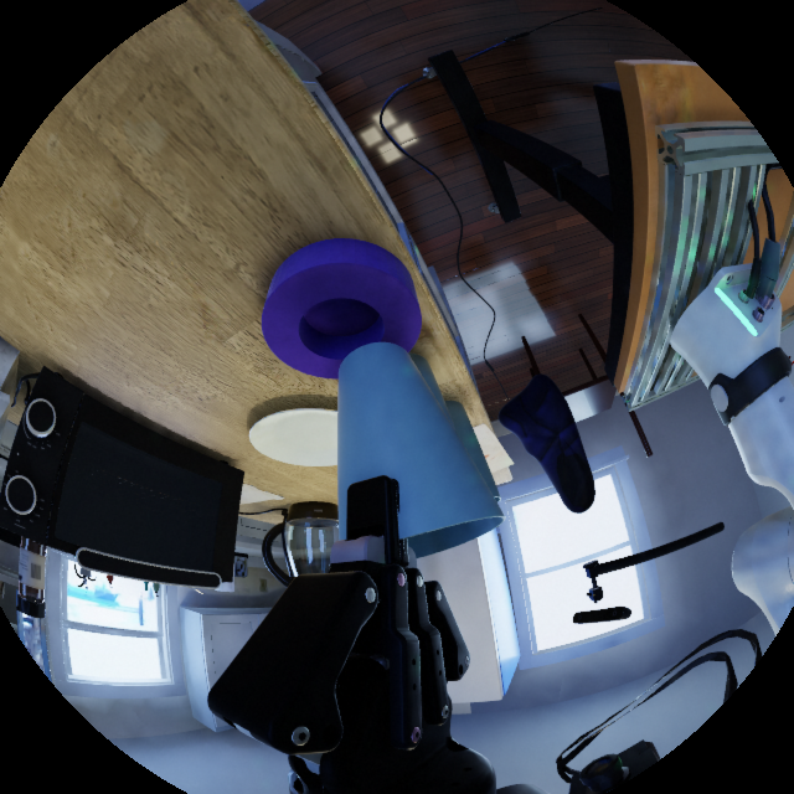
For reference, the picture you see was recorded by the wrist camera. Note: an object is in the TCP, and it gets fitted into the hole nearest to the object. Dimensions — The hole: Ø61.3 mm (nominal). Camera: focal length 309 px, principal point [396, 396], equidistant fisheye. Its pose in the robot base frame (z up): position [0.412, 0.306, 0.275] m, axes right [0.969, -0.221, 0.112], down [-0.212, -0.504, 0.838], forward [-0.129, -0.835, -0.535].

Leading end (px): [374, 368]
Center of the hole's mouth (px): [341, 331]
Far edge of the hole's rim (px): [344, 359]
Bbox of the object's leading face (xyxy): [338, 340, 409, 391]
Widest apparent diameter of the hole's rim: 86 px
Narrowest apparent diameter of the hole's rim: 61 px
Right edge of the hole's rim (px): [384, 329]
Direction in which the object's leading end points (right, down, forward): [-0.24, -0.77, 0.59]
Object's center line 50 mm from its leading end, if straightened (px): [380, 430]
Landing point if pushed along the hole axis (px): [373, 347]
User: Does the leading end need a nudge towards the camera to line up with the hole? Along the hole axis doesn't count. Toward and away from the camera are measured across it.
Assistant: Yes
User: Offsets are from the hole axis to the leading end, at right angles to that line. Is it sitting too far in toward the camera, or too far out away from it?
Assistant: Too far out away from it
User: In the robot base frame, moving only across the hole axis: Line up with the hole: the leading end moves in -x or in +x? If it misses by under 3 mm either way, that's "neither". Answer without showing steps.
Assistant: -x
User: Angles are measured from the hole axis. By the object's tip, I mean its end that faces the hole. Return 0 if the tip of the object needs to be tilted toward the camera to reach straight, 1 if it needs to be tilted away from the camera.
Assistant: 0
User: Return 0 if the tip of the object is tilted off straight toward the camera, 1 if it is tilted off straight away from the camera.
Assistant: 1
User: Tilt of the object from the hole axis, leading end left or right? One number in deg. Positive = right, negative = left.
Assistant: -7
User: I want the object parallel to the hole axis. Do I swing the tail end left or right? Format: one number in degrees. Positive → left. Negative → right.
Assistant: 7
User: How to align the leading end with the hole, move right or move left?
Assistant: Left
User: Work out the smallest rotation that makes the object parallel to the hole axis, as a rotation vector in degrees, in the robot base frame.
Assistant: [3, -8, 0]
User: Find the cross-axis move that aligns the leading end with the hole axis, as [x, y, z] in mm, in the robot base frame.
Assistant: [-16.3, 24.3, 0.0]
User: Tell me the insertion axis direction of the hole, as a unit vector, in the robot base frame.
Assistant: [0.00, 0.00, -1.00]
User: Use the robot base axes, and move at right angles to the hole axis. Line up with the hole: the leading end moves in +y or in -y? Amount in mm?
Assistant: +y, 24.3 mm
